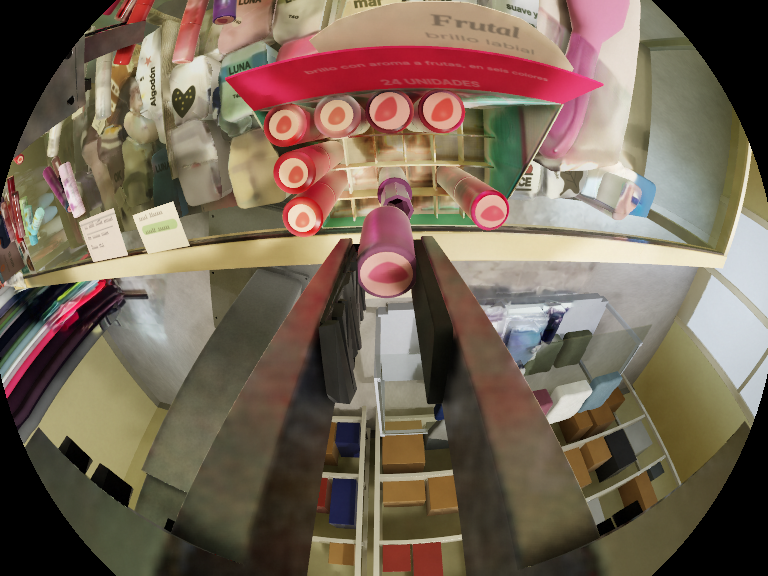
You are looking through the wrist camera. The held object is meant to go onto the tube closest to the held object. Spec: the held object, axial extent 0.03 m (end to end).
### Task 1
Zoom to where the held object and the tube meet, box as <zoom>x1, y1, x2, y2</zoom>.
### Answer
<zoom>340, 180, 450, 290</zoom>
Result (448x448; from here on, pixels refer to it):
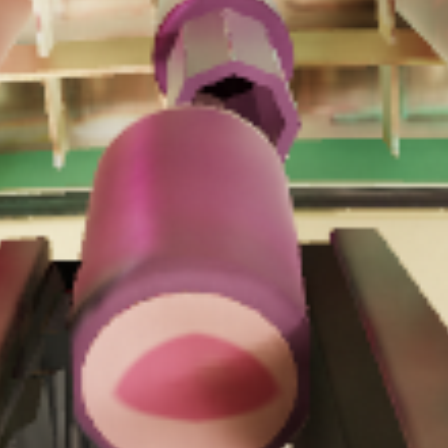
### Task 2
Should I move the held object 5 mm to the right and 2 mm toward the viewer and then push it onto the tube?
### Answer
No. Swing the held object's back end 4° toward the viewer, pivoting on its leading end. Then make that move, and guide it straight on.
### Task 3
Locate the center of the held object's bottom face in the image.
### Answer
(190, 193)
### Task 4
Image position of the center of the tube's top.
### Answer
(234, 124)
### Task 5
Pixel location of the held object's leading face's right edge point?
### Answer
(287, 186)
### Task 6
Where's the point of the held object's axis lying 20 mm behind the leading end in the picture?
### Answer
(189, 307)
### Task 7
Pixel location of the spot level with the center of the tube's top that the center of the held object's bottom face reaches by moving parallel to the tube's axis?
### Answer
(188, 151)
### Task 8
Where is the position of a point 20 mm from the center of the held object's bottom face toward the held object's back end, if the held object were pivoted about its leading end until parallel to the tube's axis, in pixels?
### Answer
(193, 291)
